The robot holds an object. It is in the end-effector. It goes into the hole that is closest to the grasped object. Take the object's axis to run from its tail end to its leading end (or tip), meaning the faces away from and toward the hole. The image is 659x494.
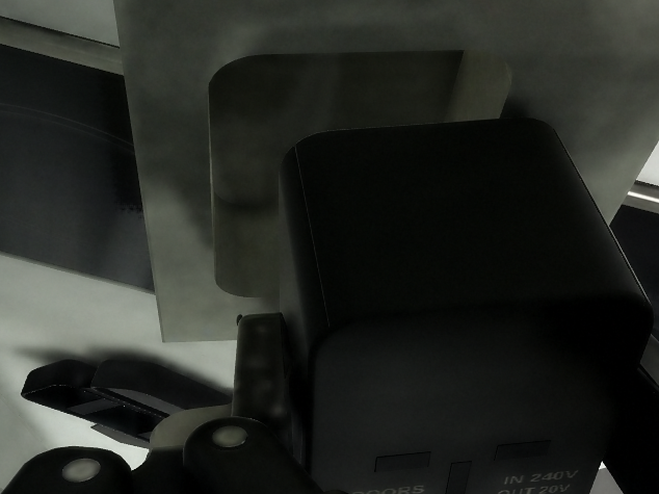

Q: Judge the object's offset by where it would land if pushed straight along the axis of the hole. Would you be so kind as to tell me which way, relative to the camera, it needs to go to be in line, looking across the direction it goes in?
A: Toward the camera
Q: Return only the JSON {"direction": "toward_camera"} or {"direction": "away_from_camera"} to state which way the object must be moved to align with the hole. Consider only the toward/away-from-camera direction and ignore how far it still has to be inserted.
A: {"direction": "toward_camera"}
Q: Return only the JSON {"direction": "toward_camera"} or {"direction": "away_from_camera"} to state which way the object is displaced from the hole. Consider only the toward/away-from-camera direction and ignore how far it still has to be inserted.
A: {"direction": "away_from_camera"}
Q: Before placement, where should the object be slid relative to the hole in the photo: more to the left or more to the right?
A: It should be slid more to the left.
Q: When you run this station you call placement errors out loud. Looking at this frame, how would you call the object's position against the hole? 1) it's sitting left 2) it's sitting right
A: 2
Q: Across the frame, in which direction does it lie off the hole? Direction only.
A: right
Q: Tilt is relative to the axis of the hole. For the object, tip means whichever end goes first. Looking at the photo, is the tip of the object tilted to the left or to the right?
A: To the left.
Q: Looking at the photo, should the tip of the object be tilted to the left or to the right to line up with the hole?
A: To the right.
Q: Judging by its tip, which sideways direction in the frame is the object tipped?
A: Left
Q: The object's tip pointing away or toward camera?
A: away
